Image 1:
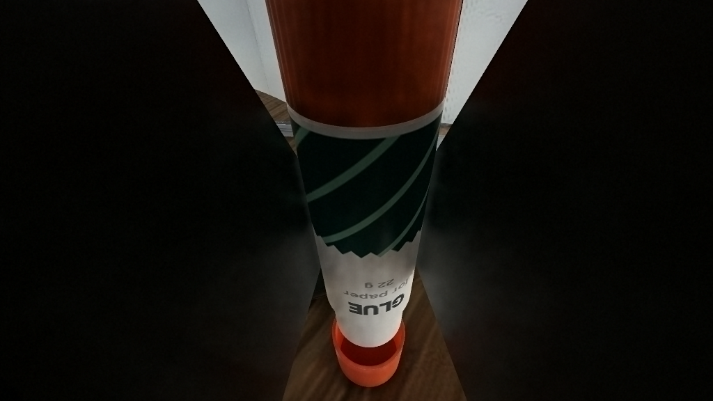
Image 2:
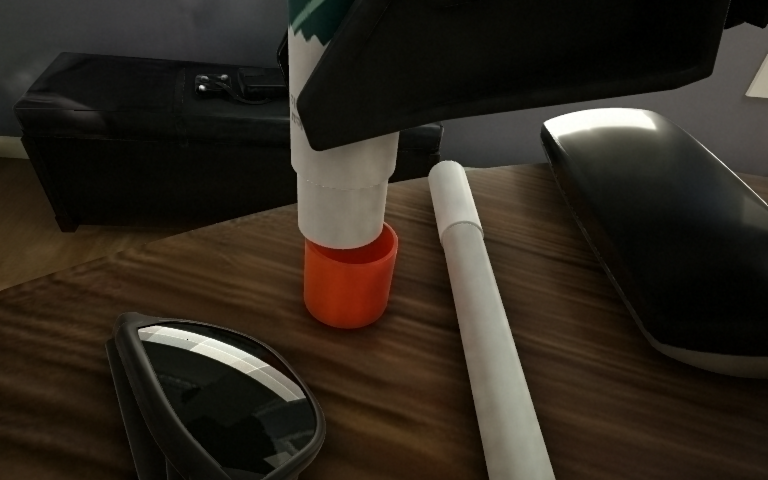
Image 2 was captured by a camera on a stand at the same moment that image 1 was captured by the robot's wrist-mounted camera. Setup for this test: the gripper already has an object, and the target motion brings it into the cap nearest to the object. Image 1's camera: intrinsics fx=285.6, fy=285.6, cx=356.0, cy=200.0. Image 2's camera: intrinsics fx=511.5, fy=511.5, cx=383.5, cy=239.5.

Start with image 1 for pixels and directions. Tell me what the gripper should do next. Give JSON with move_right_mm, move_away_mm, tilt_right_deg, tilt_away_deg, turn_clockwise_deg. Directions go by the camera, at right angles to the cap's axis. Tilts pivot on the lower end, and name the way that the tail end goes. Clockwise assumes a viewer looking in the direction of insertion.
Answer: {"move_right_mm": -0.2, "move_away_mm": -3.7, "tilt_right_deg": 0, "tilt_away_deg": -2, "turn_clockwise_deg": 0}
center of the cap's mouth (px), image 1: (368, 329)
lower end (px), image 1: (368, 313)
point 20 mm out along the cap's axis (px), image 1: (368, 304)
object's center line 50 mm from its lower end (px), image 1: (367, 217)
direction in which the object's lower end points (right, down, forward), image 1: [0.04, 0.73, 0.68]
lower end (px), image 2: (340, 222)
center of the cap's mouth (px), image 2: (352, 236)
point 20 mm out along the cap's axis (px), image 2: (358, 176)
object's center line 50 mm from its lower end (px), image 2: (349, 38)
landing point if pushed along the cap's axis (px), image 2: (339, 237)
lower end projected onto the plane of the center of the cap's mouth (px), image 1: (368, 319)
